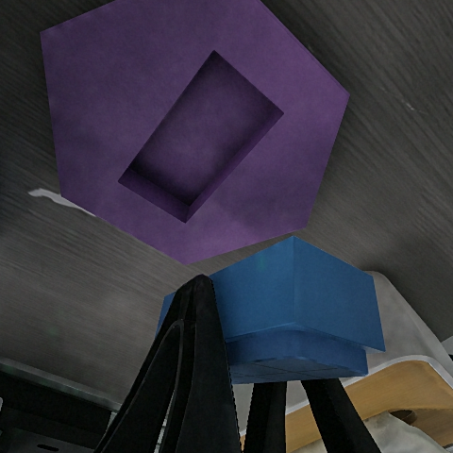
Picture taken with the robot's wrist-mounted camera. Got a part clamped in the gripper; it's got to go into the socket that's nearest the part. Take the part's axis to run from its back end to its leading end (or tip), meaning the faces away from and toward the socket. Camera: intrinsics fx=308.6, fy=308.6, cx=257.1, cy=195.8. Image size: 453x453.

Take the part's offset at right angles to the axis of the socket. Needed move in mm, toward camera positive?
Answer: 26.5 mm
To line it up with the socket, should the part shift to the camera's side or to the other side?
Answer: the camera's side
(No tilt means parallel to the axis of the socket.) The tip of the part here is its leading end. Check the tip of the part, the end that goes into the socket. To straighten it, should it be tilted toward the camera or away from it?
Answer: Away from it
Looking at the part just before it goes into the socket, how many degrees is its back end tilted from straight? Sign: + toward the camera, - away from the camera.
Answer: -24°
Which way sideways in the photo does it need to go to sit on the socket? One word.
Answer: left
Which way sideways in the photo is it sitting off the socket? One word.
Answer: right
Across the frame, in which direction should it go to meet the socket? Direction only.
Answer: left
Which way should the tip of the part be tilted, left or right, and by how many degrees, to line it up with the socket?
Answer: Left, 4 degrees
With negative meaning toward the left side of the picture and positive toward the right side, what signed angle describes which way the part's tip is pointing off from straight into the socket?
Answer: +4°
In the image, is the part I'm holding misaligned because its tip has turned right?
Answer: Yes
